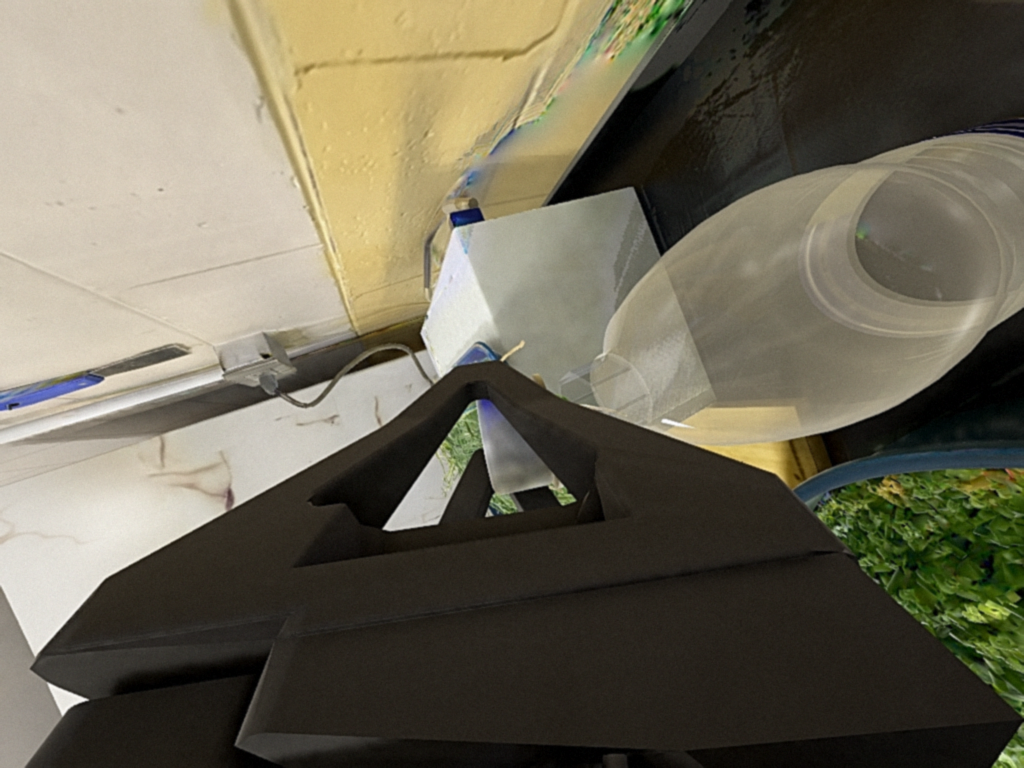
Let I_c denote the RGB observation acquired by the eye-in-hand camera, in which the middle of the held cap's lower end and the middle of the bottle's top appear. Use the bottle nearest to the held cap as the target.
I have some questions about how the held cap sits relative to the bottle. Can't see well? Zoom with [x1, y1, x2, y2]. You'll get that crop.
[360, 330, 600, 570]
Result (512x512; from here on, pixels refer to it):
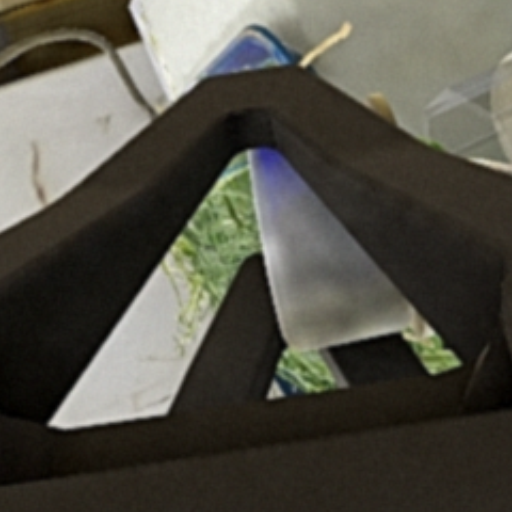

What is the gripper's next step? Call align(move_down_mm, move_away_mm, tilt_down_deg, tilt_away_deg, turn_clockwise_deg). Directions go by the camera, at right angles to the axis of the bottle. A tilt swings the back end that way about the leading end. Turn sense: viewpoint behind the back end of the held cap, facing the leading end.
align(-0.2, 0.1, 15, -14, 0)
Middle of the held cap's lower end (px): [401, 212]
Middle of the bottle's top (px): [474, 173]
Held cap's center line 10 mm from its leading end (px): [328, 227]
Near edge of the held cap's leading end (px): [417, 193]
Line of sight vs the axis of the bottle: 61°
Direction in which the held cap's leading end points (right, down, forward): [0.98, -0.19, 0.06]
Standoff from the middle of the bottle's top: 12.7 mm
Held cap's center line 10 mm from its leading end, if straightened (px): [337, 244]
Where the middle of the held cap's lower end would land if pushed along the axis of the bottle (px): [475, 174]
